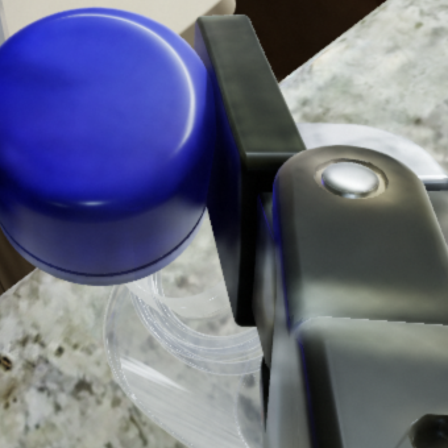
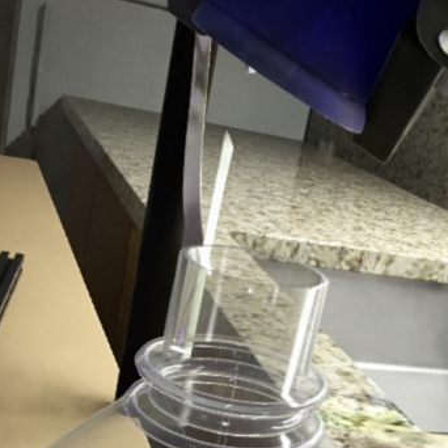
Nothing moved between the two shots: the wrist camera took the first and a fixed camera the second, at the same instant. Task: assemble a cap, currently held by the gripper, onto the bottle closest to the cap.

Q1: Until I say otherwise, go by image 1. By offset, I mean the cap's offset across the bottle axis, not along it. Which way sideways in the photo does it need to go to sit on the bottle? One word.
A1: right

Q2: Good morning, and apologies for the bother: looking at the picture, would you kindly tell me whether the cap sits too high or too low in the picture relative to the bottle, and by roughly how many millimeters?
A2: Too low, by 2.3 mm

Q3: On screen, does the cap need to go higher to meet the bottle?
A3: Yes

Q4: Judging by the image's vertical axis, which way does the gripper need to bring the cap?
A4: Up

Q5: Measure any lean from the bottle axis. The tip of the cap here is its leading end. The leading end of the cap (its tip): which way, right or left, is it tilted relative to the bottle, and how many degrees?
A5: Left, 21°

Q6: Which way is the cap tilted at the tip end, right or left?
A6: Left

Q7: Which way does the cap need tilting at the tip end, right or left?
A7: Right
